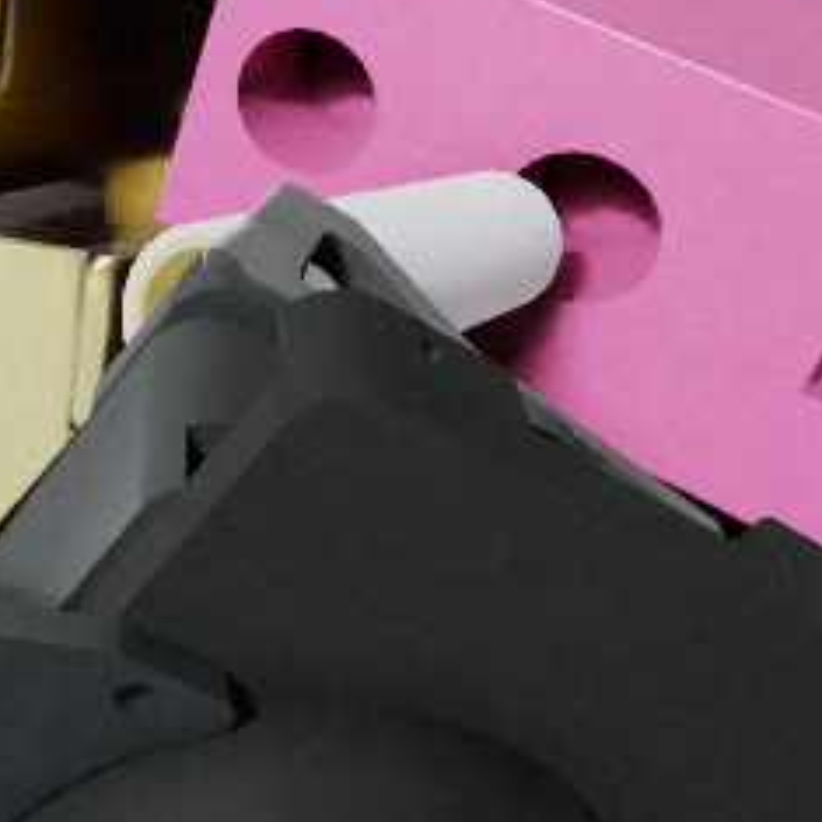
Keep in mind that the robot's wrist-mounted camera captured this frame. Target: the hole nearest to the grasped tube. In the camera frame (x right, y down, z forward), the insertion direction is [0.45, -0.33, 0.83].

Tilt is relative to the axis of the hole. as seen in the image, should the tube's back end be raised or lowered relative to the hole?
it should be lowered.

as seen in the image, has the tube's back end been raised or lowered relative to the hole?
it's been raised.

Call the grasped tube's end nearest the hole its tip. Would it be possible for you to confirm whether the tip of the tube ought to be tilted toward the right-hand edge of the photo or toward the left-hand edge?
It ought to be tilted toward the left-hand edge.

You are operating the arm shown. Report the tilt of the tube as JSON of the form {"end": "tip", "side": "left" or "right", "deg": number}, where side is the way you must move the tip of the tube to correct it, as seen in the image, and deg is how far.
{"end": "tip", "side": "left", "deg": 7}

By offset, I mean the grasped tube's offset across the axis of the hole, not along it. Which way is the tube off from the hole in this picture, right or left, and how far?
Left, 14.7 mm

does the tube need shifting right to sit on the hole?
yes

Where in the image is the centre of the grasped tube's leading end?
(493, 240)

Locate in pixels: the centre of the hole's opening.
(577, 228)

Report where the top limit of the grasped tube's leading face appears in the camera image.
(505, 172)

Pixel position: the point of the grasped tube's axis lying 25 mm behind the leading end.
(446, 254)

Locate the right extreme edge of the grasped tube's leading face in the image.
(561, 254)

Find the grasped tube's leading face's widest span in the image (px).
140

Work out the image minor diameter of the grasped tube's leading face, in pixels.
131

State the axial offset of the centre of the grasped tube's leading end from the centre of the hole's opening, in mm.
11.3

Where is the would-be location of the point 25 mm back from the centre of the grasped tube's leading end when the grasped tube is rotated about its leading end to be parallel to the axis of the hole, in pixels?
(458, 286)

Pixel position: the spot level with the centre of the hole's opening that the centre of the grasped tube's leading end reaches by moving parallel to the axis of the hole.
(507, 221)
